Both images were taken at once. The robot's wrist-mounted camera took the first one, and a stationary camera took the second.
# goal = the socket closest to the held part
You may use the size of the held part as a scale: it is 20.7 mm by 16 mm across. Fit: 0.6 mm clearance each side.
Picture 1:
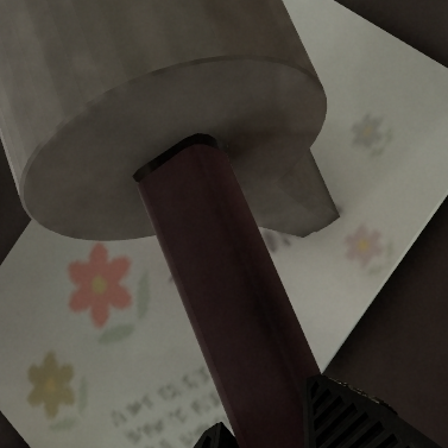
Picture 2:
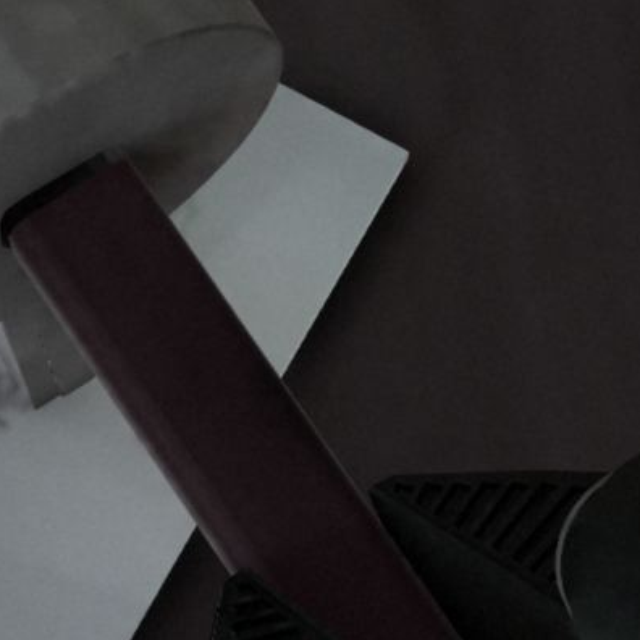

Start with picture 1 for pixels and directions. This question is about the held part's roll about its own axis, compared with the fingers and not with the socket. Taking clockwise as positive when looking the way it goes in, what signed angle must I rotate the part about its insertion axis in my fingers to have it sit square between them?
8°
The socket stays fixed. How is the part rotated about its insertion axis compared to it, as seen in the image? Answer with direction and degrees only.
counterclockwise 5 degrees
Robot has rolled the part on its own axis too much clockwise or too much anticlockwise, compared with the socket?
anticlockwise
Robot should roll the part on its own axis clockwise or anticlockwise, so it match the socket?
clockwise
